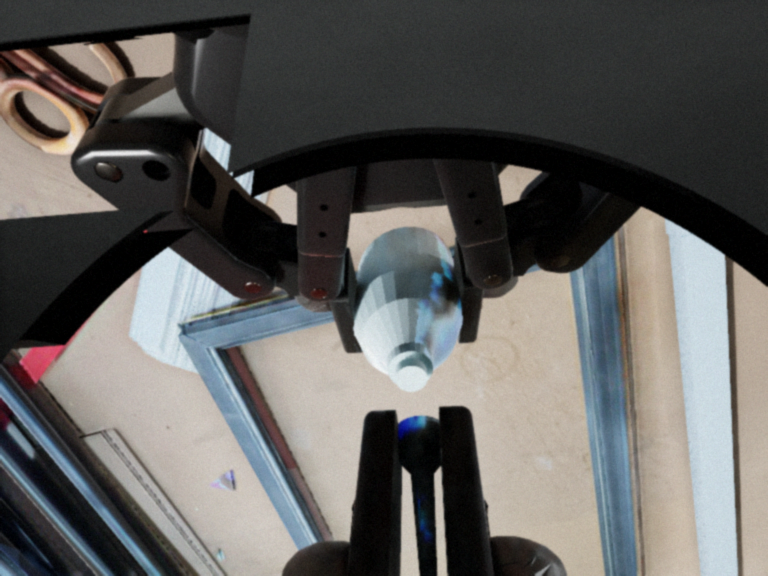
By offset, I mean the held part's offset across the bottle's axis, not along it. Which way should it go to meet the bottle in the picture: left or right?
Left
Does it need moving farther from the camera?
Yes.
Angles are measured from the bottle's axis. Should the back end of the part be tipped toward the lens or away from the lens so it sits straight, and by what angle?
Toward the lens, 8°
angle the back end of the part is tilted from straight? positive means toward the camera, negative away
-8°
